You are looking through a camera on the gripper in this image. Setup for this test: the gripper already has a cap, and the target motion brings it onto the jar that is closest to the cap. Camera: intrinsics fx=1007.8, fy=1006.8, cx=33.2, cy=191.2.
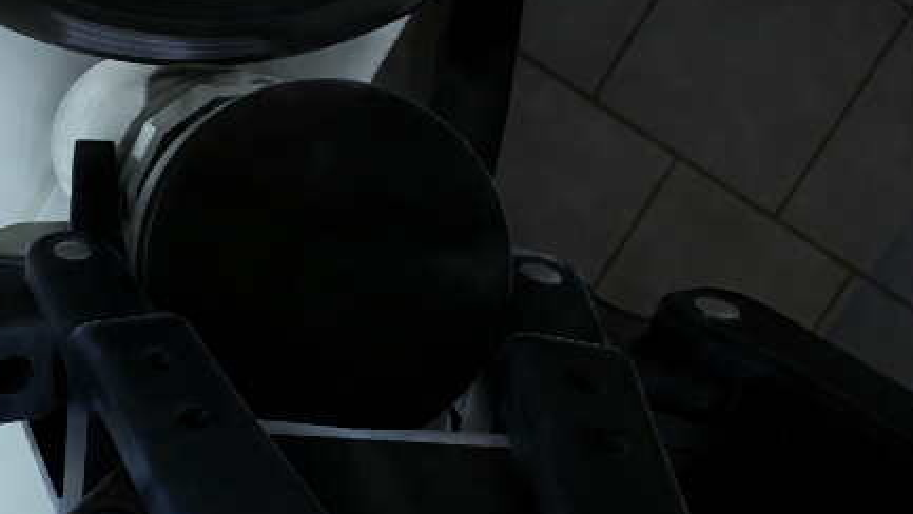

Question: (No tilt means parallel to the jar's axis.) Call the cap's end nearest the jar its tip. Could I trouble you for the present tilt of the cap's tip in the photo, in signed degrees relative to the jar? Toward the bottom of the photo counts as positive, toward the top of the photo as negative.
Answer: +10°

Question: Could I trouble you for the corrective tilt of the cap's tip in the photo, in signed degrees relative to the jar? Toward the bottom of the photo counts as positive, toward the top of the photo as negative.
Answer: -10°

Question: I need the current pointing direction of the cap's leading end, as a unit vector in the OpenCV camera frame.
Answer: [-0.01, -0.01, 1.00]

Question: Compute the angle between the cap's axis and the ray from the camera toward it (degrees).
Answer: 16 degrees

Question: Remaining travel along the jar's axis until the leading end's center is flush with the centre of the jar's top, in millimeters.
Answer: 24.6 mm

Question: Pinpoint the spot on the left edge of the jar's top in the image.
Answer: [125, 211]

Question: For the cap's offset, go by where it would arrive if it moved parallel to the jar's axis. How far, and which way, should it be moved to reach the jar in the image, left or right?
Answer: 1.3 mm right

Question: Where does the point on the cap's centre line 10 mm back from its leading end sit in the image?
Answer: [324, 267]

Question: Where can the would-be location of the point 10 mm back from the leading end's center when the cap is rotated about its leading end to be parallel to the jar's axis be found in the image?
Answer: [331, 281]

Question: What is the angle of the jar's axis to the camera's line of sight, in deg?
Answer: 21 degrees

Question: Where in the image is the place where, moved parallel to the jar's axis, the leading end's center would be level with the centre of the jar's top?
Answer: [242, 221]

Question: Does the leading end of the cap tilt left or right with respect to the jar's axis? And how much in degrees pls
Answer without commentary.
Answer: right, 5 degrees

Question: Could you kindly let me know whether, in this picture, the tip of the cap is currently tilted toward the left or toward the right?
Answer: The tip is tilted toward the right.

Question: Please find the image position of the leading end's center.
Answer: [300, 260]

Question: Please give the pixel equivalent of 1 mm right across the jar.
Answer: 6.4

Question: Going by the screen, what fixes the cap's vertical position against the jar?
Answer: Bring it higher

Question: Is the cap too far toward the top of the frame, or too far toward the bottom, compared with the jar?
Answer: Too far toward the bottom

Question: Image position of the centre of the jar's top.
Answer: [251, 208]

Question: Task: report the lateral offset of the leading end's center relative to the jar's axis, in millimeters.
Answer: 2.3 mm
